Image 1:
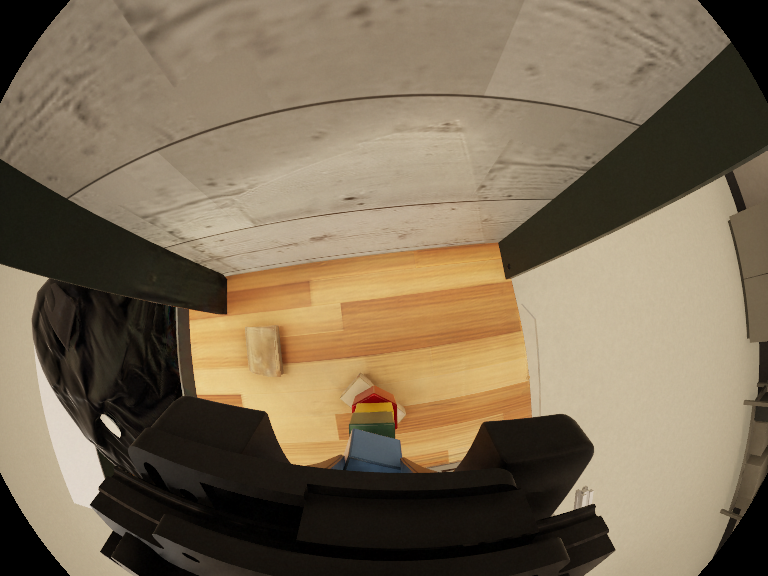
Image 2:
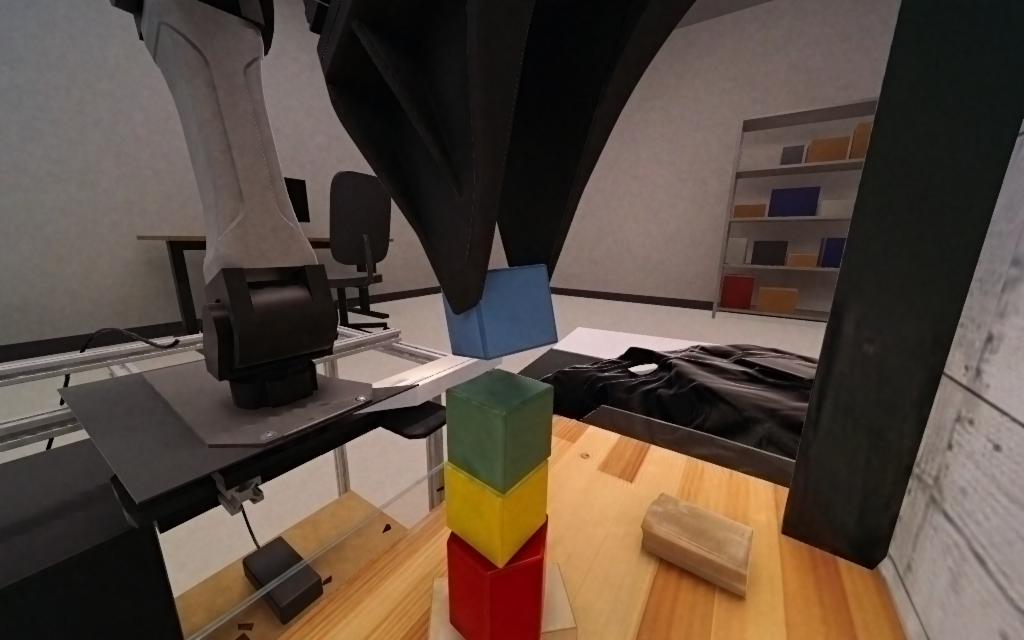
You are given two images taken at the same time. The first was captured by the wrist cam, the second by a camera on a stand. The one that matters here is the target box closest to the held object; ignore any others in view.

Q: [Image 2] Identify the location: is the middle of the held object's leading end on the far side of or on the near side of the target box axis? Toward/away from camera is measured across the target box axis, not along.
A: far side
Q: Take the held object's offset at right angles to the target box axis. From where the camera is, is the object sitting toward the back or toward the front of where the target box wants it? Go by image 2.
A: back
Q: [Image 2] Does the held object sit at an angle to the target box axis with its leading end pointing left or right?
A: right
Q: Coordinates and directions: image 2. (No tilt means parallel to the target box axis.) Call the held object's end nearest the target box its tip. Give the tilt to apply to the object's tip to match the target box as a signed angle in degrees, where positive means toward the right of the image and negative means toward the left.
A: -10°
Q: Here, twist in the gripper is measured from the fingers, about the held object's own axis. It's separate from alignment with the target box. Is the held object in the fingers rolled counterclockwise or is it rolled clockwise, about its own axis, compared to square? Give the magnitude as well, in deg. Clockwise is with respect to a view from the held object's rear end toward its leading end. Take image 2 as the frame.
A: clockwise, 15°
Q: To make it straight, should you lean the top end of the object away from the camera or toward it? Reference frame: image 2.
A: toward
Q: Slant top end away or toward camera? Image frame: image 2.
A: toward
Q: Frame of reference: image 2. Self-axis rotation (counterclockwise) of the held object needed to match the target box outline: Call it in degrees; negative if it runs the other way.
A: 19
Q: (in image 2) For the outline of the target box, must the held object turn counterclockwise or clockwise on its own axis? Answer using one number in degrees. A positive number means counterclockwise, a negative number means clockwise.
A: 19
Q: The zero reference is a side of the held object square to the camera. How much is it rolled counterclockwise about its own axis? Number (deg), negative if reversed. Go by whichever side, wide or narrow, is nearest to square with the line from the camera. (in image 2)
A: 27
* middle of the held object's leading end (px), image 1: (369, 453)
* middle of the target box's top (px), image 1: (372, 444)
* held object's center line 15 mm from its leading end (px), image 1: (368, 468)
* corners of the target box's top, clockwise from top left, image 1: (348, 424), (394, 423), (395, 462), (350, 463)
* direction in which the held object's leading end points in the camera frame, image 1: [-0.01, -0.09, 1.00]
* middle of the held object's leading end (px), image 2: (503, 349)
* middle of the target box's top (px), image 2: (500, 386)
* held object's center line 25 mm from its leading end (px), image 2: (491, 281)
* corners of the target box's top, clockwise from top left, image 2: (444, 388), (498, 367), (555, 385), (504, 413)
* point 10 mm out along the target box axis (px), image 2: (501, 360)
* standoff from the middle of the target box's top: 13.7 mm
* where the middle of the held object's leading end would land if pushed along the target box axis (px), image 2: (503, 385)
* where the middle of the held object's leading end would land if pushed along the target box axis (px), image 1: (369, 445)
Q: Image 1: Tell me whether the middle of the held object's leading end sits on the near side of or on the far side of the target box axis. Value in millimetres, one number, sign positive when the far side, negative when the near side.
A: 0.5
